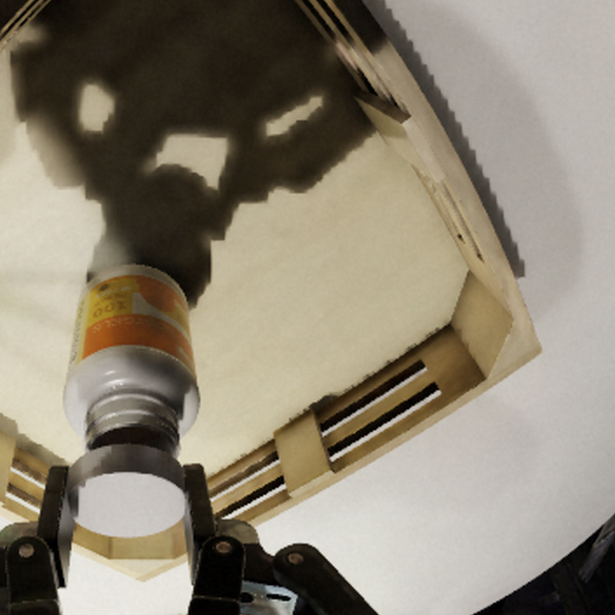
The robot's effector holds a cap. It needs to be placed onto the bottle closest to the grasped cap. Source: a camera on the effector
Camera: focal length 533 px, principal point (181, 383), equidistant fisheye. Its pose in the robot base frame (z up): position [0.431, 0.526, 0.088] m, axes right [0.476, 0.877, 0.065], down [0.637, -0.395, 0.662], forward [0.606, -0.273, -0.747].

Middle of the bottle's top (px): (131, 455)
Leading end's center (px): (126, 481)
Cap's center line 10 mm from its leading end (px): (127, 505)
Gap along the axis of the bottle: 1.84 cm
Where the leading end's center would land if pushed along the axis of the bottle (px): (127, 441)
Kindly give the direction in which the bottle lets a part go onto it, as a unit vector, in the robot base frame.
[0.00, 0.00, -1.00]
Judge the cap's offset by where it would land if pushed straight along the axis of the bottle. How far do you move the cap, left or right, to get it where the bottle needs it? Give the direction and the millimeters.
1.6 mm right
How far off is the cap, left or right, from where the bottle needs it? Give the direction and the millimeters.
1.6 mm left
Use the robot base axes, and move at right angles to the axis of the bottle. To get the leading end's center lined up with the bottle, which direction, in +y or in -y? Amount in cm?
-y, 0.30 cm
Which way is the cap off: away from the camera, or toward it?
toward
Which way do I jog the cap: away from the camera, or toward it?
away
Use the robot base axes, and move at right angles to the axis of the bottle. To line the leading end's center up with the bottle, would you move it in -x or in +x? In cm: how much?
+x, 0.76 cm
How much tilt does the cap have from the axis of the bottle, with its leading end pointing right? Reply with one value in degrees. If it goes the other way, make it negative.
0
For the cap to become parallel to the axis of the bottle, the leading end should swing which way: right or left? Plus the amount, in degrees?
0°
